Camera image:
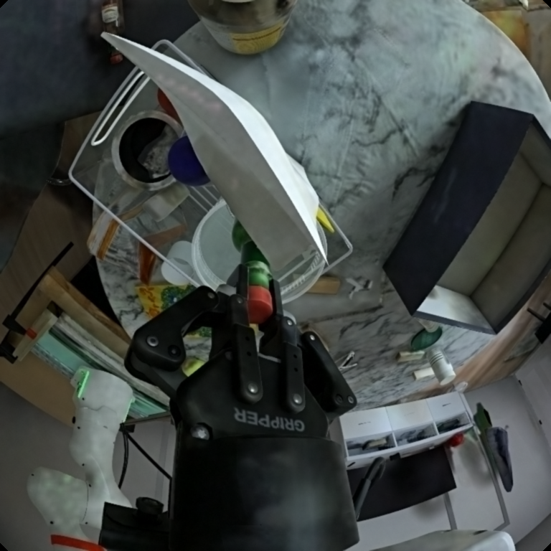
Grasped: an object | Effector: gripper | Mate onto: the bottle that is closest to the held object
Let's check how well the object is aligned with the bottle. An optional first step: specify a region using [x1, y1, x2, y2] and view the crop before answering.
[190, 240, 290, 340]
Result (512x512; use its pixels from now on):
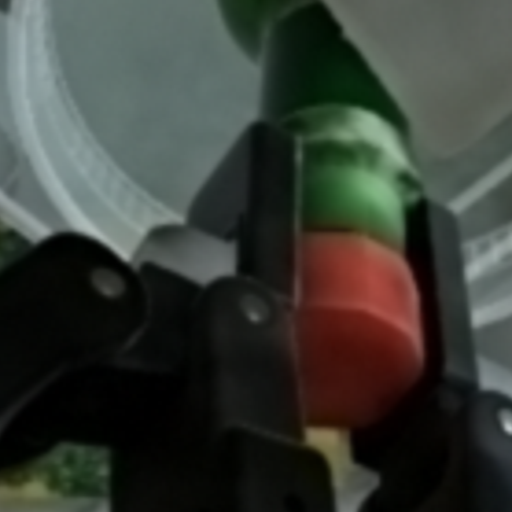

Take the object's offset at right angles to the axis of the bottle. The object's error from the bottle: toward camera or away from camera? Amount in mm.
Toward camera, 2 mm.

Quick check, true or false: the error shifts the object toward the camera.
True

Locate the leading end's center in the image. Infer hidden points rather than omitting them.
[329, 295]

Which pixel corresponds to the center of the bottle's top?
[331, 284]

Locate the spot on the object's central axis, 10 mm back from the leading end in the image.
[330, 347]

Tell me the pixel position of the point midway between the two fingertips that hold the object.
[321, 209]

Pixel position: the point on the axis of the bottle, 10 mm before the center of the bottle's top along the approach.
[331, 334]

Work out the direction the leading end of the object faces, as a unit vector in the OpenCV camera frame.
[-0.07, -0.61, 0.79]

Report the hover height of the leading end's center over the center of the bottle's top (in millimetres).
4 mm

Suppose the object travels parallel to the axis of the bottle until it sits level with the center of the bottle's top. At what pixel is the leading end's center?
[329, 275]

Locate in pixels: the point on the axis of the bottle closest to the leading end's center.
[331, 304]
